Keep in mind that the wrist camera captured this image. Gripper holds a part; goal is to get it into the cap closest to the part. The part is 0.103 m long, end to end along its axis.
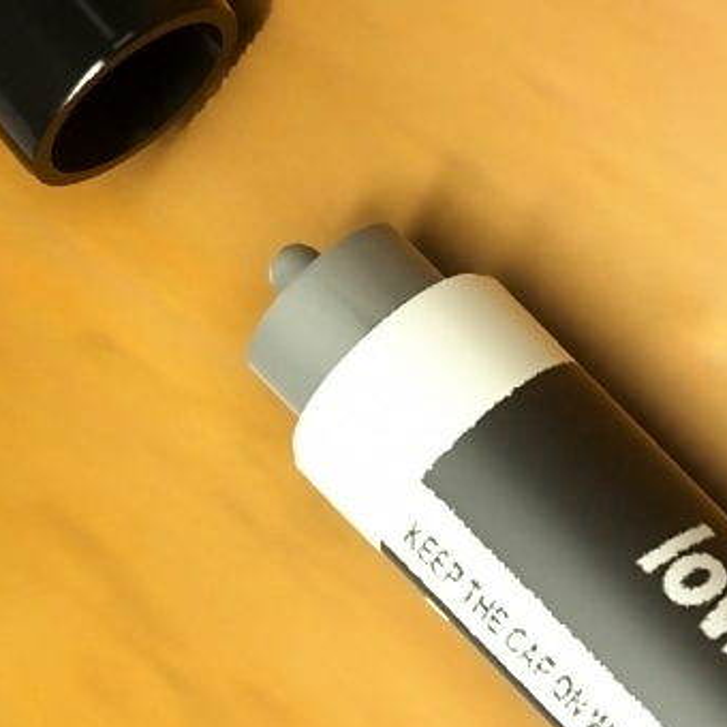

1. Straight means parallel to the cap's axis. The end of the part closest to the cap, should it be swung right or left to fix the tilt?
It should be swung right.

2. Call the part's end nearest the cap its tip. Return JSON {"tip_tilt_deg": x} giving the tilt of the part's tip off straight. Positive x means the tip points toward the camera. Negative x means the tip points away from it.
{"tip_tilt_deg": -5}

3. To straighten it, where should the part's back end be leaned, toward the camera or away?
It should be leaned away from the camera.

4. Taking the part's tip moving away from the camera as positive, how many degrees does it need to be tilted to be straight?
-5°

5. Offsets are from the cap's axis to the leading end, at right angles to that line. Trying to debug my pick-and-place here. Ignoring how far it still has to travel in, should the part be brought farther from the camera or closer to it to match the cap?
Closer
